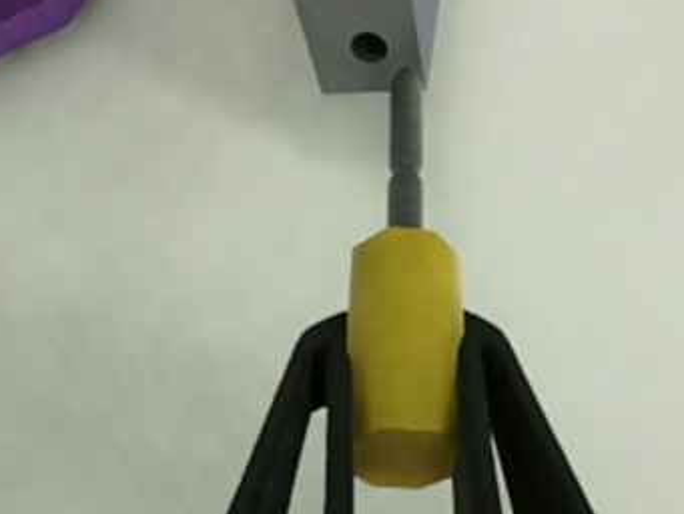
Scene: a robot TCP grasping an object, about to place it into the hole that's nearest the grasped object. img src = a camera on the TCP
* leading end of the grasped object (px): [406, 74]
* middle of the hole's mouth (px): [369, 47]
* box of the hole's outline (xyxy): [350, 32, 387, 62]
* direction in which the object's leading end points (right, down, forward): [0.03, -0.88, 0.48]
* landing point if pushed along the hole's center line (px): [408, 62]
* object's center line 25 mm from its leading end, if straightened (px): [389, 184]

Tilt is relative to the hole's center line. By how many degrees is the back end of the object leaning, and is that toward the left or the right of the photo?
5°, toward the right.

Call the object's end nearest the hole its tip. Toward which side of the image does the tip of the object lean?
Left

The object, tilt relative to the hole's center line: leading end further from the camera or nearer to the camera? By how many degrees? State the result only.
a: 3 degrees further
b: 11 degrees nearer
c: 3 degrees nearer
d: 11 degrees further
d

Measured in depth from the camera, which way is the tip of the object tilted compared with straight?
Away from the camera

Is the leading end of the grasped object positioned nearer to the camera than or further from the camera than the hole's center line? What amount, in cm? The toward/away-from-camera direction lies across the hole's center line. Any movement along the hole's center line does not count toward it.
0.16 cm further
